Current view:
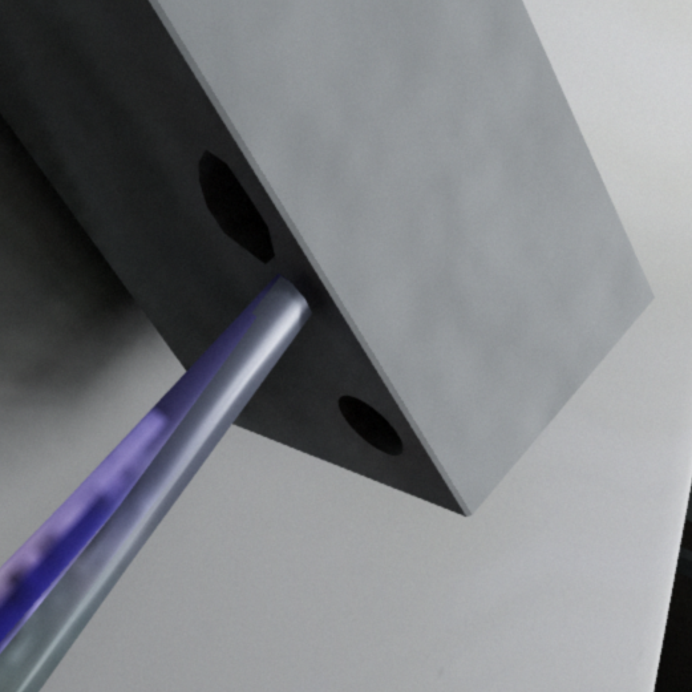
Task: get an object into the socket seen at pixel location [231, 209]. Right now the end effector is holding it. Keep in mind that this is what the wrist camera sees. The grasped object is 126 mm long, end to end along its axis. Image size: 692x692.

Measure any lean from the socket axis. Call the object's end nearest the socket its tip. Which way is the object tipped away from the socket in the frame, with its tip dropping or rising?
rising

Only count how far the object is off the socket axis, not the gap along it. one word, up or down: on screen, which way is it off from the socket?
down
